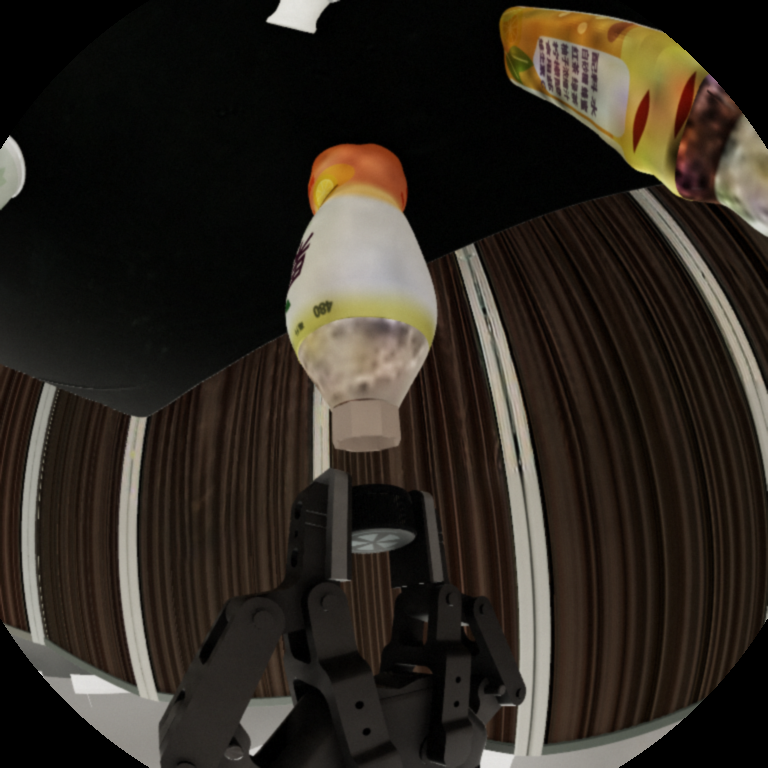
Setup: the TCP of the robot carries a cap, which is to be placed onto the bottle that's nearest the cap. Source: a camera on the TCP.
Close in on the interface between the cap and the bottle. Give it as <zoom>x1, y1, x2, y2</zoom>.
<zoom>300, 400, 460, 560</zoom>
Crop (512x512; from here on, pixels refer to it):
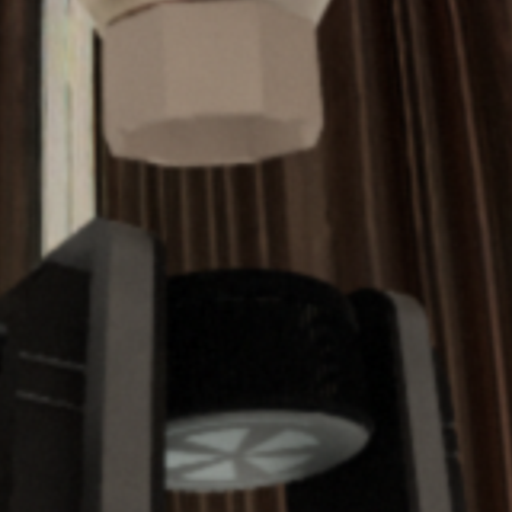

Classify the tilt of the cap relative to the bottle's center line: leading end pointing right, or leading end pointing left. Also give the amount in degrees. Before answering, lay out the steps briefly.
Leading end at (221, 330)
10 mm back along its center line: (229, 406)
If it were straight, that would be at (227, 412)
The difference has a component of 3.0 px right
At about 8.66 px/mm, that's 3.0 / 8.66 = 0.3 mm
Its tail end leans asin(0.3 / 10) = 2° that way, so its leading end points left
Answer: left, 2°

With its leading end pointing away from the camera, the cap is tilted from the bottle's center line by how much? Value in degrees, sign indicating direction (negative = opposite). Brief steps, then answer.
If it were straight, the cap would be seen about 87° from end-on
It's seen about 65° from end-on
Its tail end leans 87 - 65 = 22° towards the camera, so its leading end points away from the camera
Answer: +22

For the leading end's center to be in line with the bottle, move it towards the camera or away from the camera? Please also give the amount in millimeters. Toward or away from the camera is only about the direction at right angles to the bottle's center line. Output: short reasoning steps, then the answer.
Leading end at (221, 330), bottle at (213, 141)
Gap along the axis ≈ 20.9 mm
Pushed straight on, it lands at (211, 161)
Its miss has a component of 19.6 px away from the camera
Scale that way ≈ 1.9 px/mm
Offset = 19.6 / 1.9 = 10.3 mm
Answer: towards, 10.3 mm

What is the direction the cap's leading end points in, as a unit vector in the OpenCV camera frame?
[-0.12, -0.68, 0.73]
